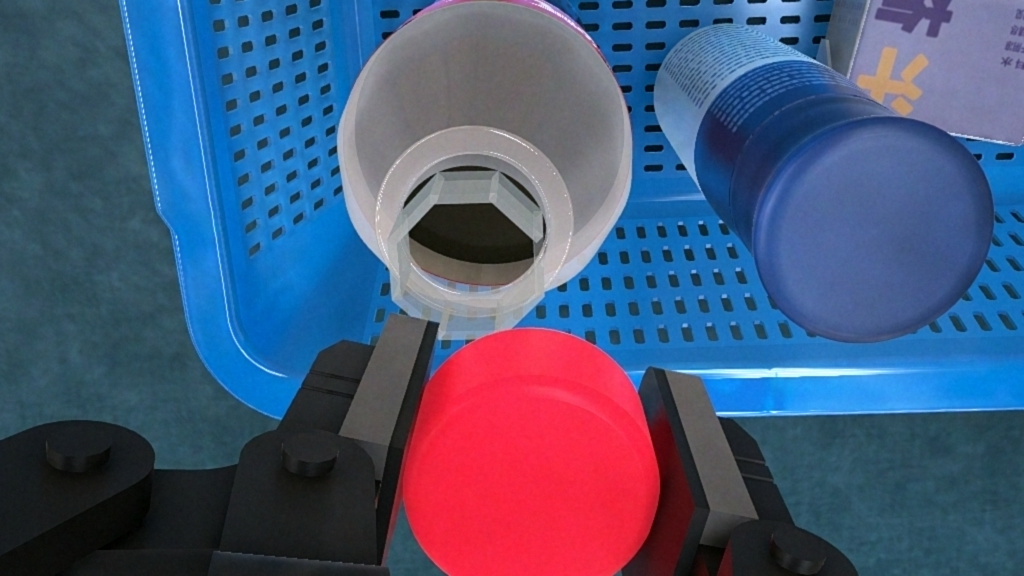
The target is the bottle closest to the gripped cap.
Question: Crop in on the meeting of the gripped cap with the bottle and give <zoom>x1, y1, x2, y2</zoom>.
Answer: <zoom>290, 46, 820, 576</zoom>
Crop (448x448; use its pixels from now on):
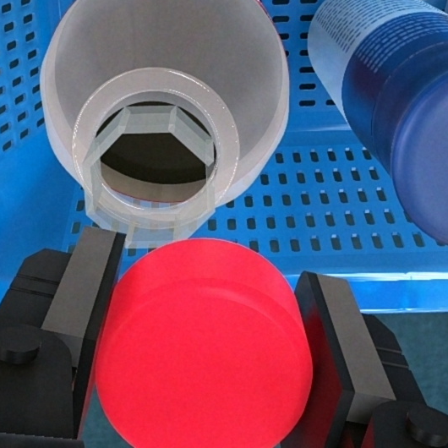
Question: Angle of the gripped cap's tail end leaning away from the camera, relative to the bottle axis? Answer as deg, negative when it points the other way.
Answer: -1
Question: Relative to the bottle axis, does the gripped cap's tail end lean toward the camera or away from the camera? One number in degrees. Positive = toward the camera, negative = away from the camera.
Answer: 1
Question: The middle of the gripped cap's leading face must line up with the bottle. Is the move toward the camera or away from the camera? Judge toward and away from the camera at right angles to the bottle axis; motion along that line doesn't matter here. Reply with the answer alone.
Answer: toward
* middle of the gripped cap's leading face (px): (202, 323)
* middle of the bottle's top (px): (149, 188)
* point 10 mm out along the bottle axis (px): (145, 209)
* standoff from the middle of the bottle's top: 22.3 mm
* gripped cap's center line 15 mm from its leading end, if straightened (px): (202, 378)
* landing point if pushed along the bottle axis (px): (202, 261)
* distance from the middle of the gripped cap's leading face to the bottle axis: 16.5 mm
